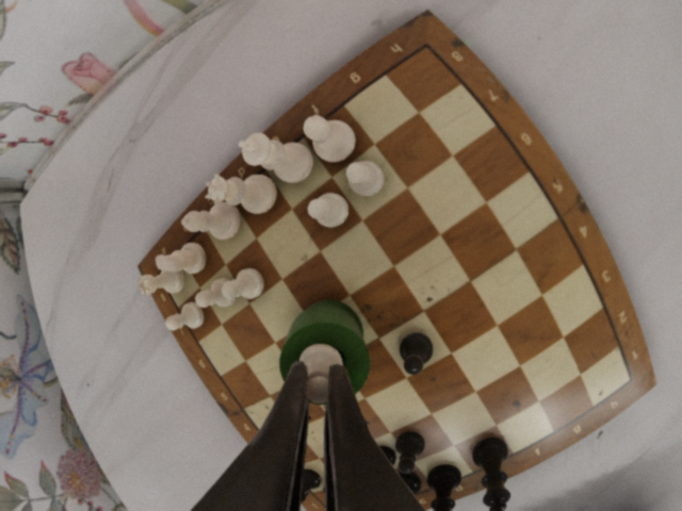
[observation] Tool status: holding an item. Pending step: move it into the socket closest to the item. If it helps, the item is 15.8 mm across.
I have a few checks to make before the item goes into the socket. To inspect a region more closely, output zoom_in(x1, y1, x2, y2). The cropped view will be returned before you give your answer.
zoom_in(270, 310, 380, 420)
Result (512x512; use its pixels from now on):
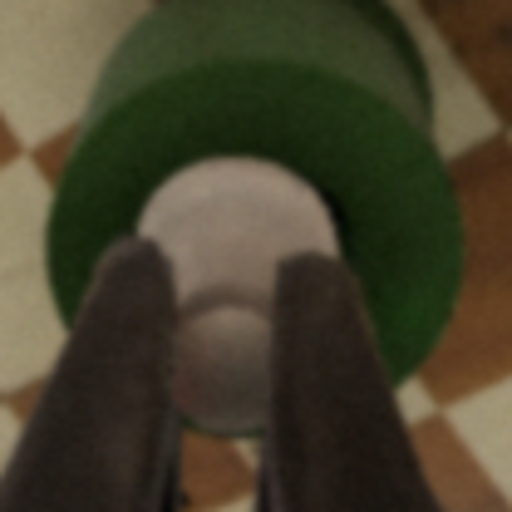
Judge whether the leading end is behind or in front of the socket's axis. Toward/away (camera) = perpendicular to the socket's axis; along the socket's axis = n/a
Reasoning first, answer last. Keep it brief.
Leading end at (236, 246), socket at (255, 261)
Gap along the axis ≈ 1.0 mm
Pushed straight in, it lands at (236, 241)
Its miss has a component of 20.0 px toward the viewer
Scale that way ≈ 11.45 px/mm
Offset = 20.0 / 11.45 = 1.7 mm
Answer: In front
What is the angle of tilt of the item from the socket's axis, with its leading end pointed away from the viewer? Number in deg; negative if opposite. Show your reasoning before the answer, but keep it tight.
Leading end at (236, 246)
20 mm back along its center line: (230, 373)
If it were straight, that would be at (234, 354)
The difference has a component of 19.5 px away from the viewer
At about 13.17 px/mm, that's 19.5 / 13.17 = 1.5 mm
Its rear end leans asin(1.5 / 20) = 4° that way, so its leading end points toward the viewer
Answer: -4
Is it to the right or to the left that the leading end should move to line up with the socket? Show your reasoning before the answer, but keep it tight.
Leading end at (236, 246), socket at (255, 261)
Gap along the axis ≈ 1.0 mm
Pushed straight in, it lands at (236, 241)
Its miss has a component of 18.9 px to the left
Scale that way ≈ 12.57 px/mm
Offset = 18.9 / 12.57 = 1.5 mm
Answer: Right
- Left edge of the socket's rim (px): (151, 259)
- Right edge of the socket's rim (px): (359, 261)
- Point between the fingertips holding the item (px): (234, 297)
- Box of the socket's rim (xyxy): [151, 165, 358, 352]
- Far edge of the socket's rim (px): (254, 353)
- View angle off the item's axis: 26 degrees
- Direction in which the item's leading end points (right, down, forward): [-0.04, -0.12, 0.99]
